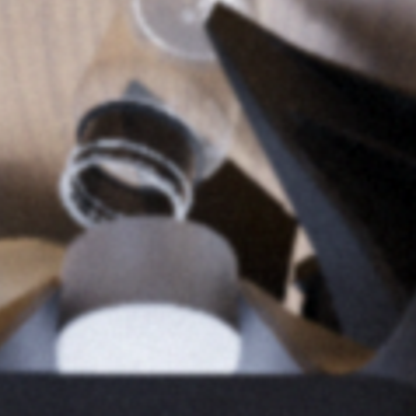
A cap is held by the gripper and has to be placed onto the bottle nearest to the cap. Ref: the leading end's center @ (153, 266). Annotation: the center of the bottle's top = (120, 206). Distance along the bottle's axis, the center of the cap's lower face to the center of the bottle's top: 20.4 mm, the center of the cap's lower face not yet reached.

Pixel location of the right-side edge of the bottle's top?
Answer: (183, 229)
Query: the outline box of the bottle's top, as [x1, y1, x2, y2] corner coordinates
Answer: [59, 160, 183, 248]
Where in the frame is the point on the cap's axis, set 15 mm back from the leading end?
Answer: (152, 340)
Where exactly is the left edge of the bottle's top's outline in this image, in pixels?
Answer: (59, 183)
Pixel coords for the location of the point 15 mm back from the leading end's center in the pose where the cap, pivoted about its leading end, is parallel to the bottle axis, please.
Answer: (133, 337)
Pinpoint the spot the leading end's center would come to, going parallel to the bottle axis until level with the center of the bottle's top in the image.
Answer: (176, 186)
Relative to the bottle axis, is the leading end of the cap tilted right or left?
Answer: left
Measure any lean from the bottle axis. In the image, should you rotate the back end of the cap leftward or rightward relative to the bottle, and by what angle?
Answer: Leftward, 15°
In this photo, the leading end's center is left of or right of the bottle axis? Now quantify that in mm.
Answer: right, 11.5 mm
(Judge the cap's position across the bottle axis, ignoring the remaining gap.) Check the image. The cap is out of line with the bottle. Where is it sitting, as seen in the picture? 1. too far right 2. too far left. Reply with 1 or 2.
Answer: 1
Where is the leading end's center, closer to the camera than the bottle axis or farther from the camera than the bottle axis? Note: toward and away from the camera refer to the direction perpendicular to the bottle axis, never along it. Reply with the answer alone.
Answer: closer
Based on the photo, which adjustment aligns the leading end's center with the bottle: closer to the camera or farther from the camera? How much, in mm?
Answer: farther, 15.4 mm
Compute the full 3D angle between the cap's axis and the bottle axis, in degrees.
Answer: 15°
